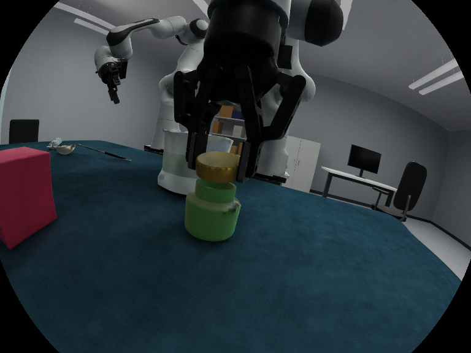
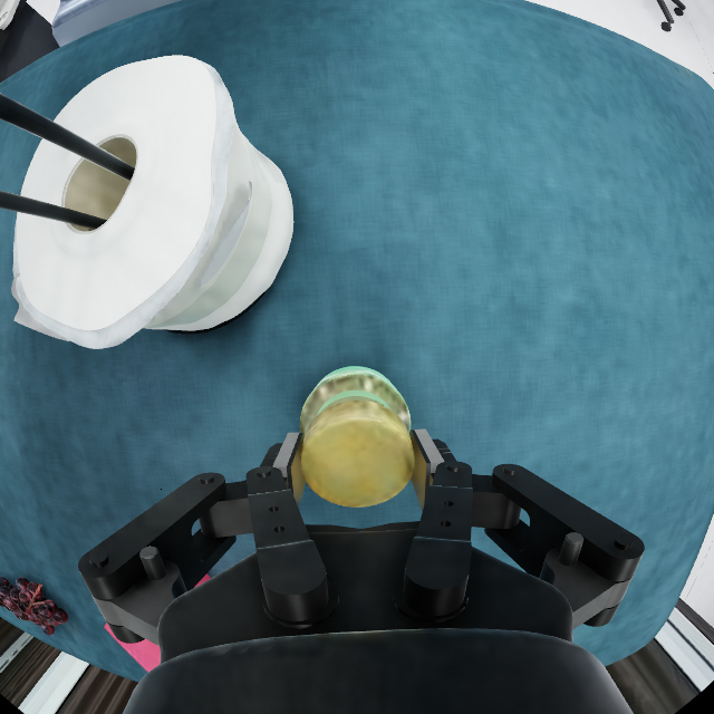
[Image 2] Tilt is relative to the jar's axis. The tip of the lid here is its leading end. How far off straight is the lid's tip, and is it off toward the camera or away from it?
15°, toward the camera

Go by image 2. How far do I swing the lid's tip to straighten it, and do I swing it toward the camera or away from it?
15°, away from the camera

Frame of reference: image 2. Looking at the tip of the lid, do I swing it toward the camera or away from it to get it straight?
Away
